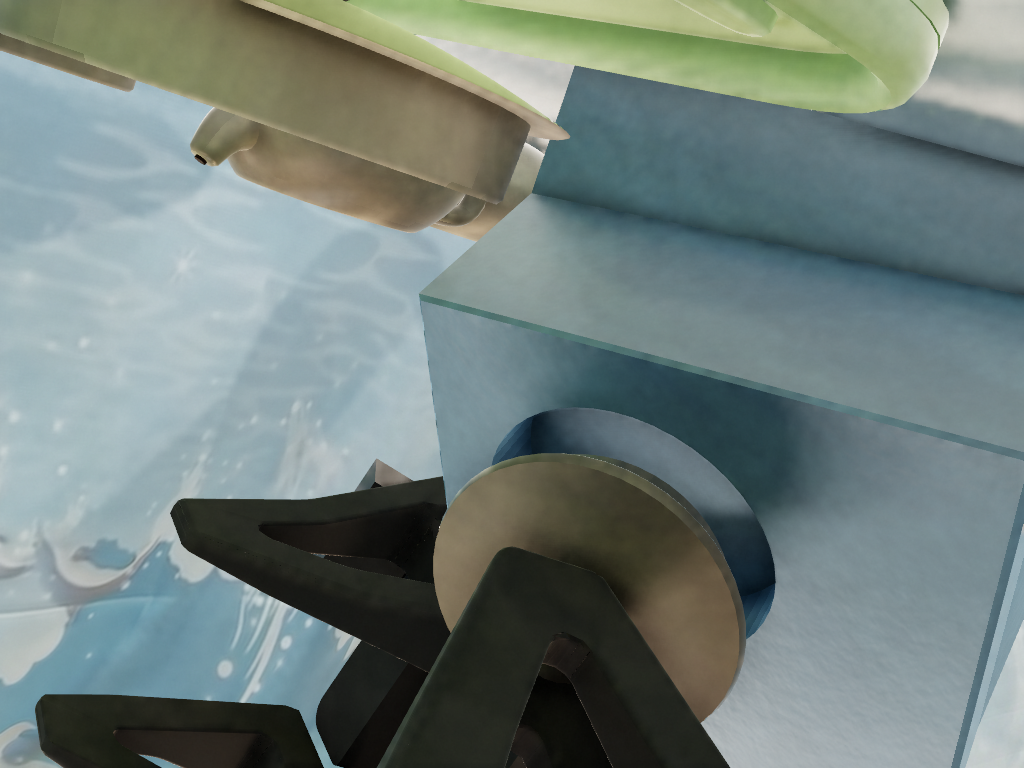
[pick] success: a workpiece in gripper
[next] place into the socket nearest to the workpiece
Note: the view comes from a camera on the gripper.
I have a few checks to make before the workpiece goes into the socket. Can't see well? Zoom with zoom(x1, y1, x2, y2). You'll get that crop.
zoom(330, 288, 810, 768)
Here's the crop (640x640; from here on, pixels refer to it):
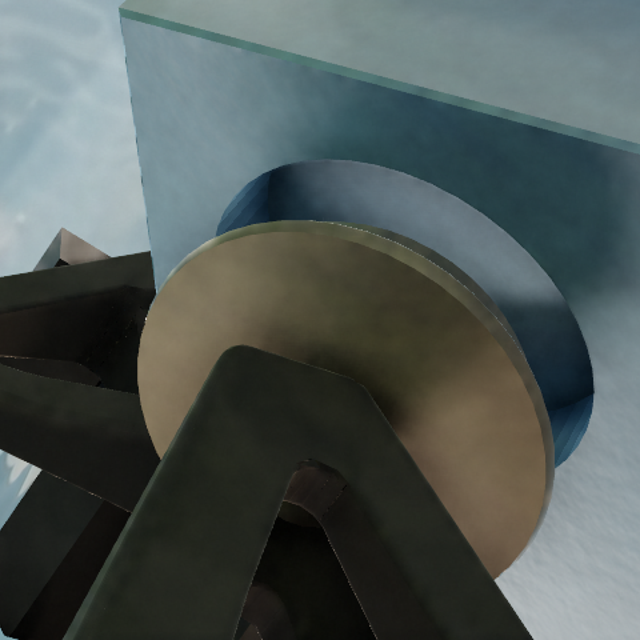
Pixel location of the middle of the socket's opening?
[392, 333]
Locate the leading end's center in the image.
[368, 373]
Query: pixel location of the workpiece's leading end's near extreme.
[449, 255]
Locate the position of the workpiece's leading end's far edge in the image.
[296, 478]
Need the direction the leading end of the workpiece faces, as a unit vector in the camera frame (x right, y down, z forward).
[0.42, -0.39, 0.82]
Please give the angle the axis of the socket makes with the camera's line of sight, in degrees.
50
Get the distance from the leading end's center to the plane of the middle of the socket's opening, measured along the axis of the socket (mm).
6.9
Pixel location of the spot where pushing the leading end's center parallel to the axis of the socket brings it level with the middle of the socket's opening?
[396, 332]
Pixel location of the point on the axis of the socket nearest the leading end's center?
[364, 374]
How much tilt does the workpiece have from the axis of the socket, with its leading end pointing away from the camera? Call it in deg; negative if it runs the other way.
13
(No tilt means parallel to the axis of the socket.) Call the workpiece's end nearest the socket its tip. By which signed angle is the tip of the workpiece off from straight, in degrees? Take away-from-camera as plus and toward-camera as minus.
+13°
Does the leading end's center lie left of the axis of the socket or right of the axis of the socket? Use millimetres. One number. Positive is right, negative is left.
0.3
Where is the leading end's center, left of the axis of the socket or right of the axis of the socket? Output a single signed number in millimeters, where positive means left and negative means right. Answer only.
-0.3
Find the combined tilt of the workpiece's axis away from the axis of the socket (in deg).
13
